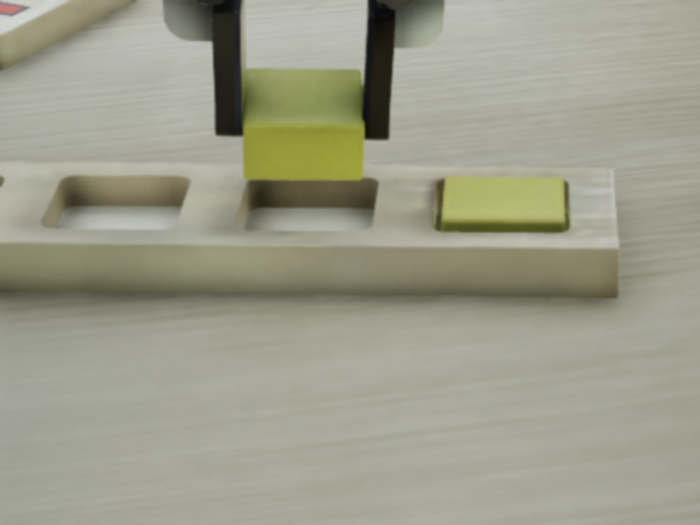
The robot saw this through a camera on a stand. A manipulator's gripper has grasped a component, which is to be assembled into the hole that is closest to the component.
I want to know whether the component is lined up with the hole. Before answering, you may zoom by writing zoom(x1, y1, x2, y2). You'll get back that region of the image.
zoom(150, 40, 390, 280)
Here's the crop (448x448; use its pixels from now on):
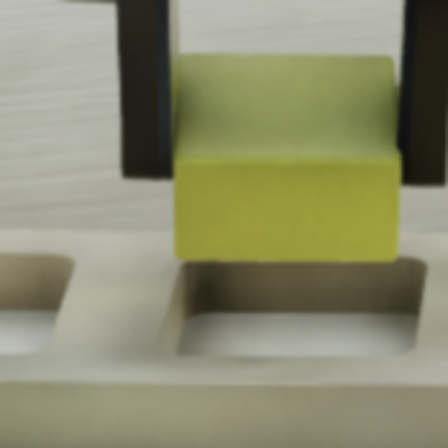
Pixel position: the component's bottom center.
[284, 207]
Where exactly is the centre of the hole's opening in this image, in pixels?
[295, 304]
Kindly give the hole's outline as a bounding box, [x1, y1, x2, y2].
[154, 254, 429, 357]
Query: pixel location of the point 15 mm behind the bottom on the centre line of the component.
[286, 114]
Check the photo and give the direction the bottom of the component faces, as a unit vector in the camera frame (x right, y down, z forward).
[-0.03, 0.83, 0.55]
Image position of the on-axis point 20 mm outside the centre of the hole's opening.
[291, 172]
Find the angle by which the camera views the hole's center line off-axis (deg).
66.8°
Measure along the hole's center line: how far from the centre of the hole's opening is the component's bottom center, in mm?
13.7 mm
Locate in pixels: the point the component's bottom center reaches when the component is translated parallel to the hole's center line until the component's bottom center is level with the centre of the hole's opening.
[287, 297]
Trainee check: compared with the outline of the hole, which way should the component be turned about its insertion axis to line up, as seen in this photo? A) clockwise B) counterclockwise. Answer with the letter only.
A
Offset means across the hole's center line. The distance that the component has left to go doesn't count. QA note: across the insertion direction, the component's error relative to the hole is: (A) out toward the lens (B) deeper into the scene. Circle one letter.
B
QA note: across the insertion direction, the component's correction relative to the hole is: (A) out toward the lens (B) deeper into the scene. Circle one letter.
A
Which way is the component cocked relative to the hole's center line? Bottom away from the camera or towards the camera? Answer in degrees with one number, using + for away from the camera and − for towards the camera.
+8.9
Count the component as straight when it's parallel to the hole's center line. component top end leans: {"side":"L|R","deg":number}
{"side":"R","deg":2.5}
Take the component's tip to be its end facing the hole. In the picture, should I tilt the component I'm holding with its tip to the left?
No
